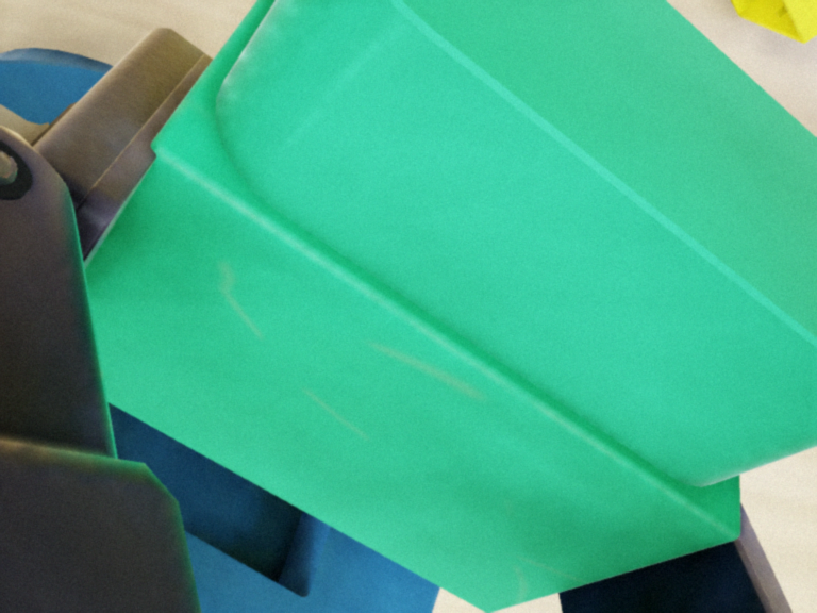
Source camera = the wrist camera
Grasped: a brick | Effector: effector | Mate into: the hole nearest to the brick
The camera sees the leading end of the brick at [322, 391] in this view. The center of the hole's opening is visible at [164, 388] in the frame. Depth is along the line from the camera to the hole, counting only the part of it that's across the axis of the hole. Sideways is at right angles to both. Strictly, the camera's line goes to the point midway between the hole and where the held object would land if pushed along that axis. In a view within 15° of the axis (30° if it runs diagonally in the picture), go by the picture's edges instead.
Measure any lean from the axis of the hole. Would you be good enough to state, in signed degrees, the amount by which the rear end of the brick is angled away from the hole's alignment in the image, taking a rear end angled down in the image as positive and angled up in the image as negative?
-4°

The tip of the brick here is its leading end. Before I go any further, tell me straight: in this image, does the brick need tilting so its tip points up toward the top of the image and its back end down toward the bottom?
Yes

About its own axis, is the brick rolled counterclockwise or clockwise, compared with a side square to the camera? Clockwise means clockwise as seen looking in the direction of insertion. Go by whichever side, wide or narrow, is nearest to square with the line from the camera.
counterclockwise

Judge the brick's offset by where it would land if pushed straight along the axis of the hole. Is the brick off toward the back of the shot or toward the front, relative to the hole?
Toward the back

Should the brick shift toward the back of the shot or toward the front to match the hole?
Toward the front

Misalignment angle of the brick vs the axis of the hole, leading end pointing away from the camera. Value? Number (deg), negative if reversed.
4

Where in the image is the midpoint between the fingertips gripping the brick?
[401, 287]

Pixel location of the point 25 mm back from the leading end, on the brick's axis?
[438, 302]

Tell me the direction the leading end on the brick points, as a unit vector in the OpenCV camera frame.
[-0.56, 0.44, 0.70]

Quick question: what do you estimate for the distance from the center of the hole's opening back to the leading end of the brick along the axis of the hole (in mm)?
26.3 mm

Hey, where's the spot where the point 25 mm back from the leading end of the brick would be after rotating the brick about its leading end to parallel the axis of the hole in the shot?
[455, 309]

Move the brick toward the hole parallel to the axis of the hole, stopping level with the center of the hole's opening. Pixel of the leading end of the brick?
[220, 453]
